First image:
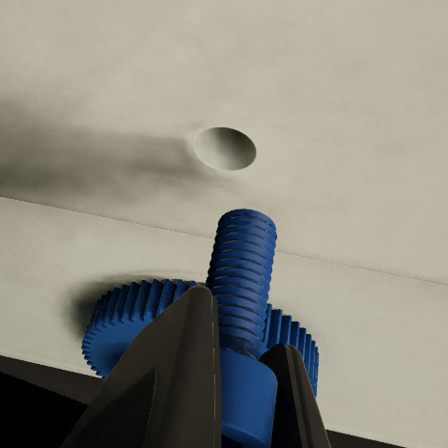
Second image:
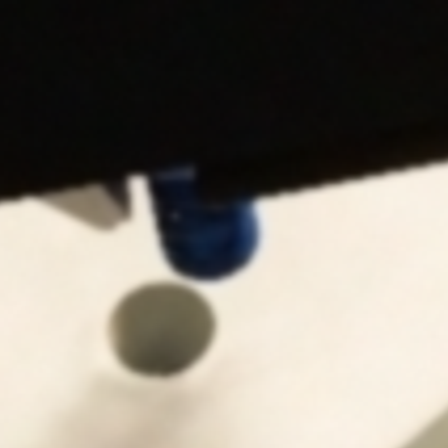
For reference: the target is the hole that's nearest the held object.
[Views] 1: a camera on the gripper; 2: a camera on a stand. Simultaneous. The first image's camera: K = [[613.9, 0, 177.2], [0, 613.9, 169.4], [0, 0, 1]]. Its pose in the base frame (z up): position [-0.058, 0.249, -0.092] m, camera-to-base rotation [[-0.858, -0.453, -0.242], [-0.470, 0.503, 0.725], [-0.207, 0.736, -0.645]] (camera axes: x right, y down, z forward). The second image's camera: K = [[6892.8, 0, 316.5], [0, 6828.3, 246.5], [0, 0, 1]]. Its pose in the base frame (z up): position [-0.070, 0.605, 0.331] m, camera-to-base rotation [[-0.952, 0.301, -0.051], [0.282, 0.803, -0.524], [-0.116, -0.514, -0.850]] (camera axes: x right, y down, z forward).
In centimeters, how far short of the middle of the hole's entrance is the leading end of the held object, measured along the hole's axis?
1.08 cm
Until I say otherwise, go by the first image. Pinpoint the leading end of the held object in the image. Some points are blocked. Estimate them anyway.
(247, 226)
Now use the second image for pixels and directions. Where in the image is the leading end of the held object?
(211, 241)
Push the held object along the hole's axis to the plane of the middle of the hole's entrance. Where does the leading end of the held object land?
(228, 308)
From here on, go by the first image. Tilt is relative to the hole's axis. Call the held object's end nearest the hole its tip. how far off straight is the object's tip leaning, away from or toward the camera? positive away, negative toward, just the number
-2°
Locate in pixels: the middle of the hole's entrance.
(224, 150)
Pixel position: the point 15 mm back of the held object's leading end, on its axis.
(230, 327)
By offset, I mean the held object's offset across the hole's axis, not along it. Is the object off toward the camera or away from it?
away
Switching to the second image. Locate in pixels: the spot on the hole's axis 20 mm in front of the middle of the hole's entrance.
(126, 203)
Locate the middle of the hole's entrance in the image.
(160, 328)
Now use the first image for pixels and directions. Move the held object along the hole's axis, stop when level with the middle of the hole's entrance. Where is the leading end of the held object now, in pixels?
(257, 168)
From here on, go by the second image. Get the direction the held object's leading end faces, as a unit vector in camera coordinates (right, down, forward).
[0.10, 0.49, 0.86]
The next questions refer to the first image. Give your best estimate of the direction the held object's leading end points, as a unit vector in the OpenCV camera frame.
[0.21, -0.76, 0.62]
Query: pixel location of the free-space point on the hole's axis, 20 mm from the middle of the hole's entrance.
(199, 265)
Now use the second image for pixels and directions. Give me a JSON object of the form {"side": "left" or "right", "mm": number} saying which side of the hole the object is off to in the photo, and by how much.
{"side": "right", "mm": 5.8}
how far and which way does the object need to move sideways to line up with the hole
5.8 mm left
